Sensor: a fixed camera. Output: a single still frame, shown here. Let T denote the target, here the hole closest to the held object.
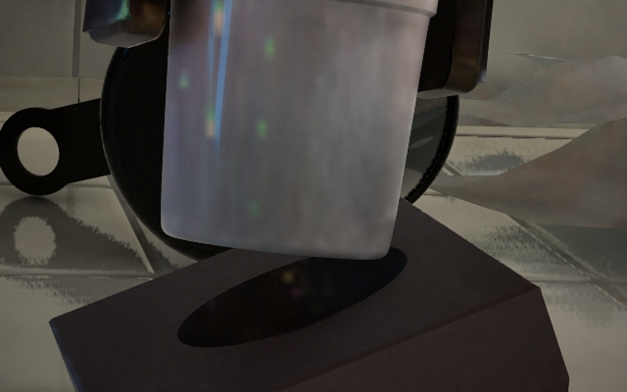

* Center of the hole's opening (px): (291, 295)
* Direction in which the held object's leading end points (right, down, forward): [-0.11, 0.99, 0.03]
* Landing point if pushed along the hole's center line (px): (291, 296)
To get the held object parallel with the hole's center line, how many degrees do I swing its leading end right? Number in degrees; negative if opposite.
+25.8
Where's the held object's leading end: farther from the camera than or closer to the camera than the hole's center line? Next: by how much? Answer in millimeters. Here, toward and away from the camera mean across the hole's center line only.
Closer, 0.9 mm
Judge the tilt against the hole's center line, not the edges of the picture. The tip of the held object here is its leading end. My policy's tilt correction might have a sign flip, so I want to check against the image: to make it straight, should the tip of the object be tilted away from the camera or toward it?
The tip should be tilted away from the camera.
